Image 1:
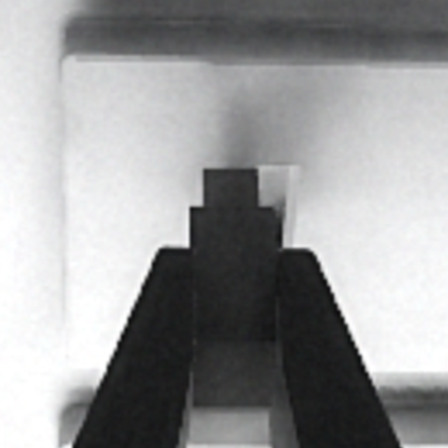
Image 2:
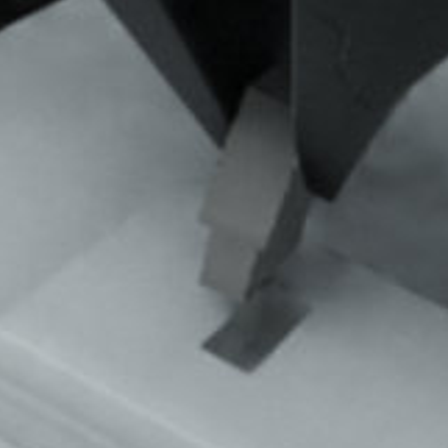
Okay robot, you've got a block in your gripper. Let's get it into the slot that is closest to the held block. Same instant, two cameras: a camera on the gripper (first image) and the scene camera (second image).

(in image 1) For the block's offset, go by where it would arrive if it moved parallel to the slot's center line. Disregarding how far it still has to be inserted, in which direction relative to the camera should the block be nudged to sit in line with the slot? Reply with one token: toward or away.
away
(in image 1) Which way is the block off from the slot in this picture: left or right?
left
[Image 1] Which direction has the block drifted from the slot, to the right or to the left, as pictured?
It has drifted to the left.
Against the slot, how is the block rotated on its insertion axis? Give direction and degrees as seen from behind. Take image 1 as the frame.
Anticlockwise 3°
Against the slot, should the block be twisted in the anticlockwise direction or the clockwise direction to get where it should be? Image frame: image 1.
clockwise
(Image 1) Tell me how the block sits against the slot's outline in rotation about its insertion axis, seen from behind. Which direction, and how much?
Counterclockwise, 3 degrees
